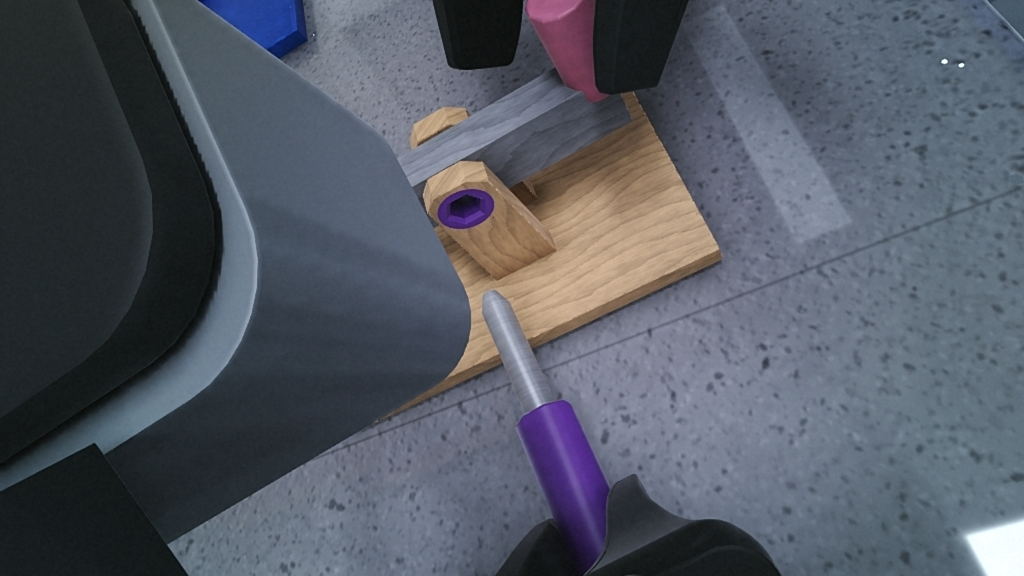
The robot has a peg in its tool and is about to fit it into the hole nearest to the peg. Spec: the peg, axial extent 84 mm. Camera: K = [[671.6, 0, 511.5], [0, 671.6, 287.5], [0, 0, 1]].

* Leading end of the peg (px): (489, 293)
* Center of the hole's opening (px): (466, 209)
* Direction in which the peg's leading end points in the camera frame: [-0.38, -0.81, 0.46]
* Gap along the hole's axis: 30.6 mm
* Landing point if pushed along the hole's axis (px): (465, 209)
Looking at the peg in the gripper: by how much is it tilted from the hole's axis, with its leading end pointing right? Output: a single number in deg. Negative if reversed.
-7
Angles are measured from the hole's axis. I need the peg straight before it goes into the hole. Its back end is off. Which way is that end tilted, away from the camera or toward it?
Away from the camera.
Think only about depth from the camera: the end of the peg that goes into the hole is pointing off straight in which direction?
Toward the camera
